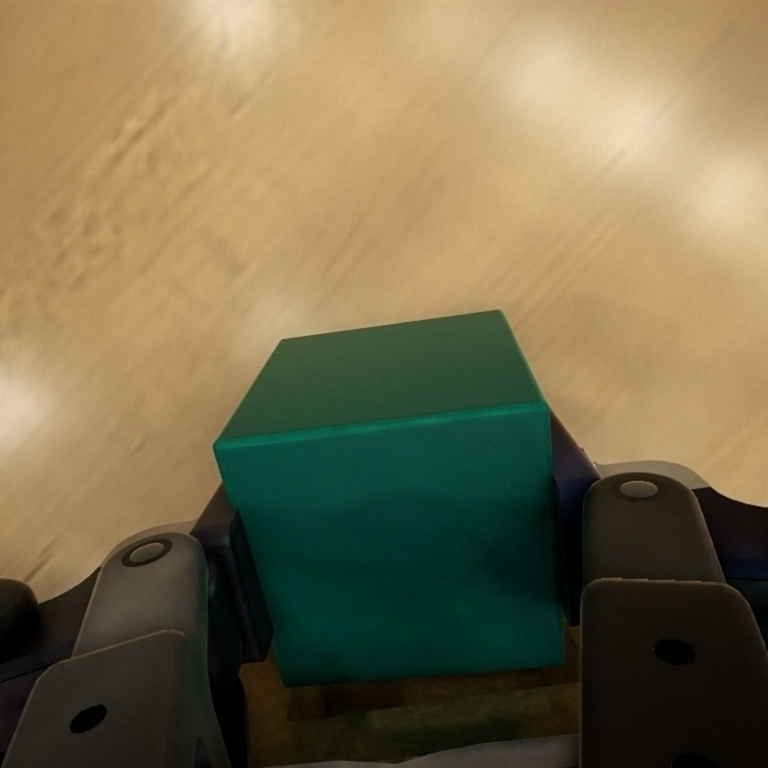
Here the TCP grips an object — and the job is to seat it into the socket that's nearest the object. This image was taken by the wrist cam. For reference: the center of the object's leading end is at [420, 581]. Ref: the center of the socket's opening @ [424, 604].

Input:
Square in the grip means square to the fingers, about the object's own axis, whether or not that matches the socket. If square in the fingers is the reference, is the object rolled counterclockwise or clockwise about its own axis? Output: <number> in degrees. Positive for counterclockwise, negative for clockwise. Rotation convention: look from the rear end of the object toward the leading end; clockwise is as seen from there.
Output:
-2.5
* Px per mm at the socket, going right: 5.3

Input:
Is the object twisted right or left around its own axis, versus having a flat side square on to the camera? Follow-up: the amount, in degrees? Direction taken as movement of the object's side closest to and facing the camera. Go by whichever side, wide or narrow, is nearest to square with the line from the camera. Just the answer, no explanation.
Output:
5.9° left
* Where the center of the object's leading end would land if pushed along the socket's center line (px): [422, 597]

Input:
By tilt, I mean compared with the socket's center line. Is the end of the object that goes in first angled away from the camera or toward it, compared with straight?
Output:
away
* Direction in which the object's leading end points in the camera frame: [0.15, 0.92, 0.37]
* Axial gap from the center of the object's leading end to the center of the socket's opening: 0.35 cm

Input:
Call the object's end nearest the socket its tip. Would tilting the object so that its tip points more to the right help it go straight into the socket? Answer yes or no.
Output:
no

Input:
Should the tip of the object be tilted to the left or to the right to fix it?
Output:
The tip should be tilted to the left.

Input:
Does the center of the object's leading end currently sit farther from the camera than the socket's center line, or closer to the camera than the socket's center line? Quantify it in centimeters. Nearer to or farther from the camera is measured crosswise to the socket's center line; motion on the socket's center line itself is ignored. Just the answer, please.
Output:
0.21 cm farther

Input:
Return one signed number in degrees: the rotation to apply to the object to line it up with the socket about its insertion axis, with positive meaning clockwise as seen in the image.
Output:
-5.7

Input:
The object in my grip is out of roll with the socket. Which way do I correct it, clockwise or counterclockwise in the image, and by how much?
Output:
Counterclockwise, by 5.7°.

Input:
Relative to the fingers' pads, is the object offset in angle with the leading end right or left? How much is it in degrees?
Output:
0.3° left
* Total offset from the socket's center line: 0.21 cm
